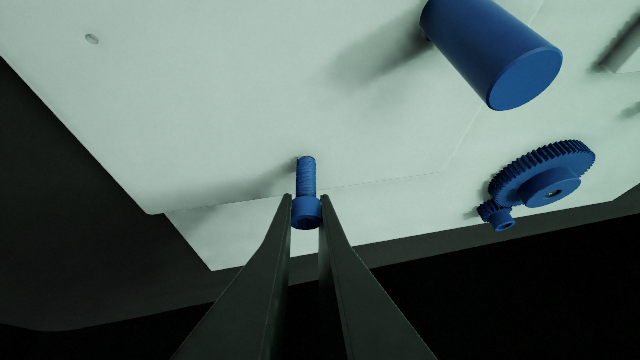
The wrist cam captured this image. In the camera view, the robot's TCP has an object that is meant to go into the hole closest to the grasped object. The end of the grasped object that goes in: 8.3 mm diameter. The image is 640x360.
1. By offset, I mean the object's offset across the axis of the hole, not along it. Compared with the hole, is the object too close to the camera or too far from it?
Too close

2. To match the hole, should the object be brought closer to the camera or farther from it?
Farther

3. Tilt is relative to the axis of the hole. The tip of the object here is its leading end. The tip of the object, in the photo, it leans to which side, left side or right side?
right

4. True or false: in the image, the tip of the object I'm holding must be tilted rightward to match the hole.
False
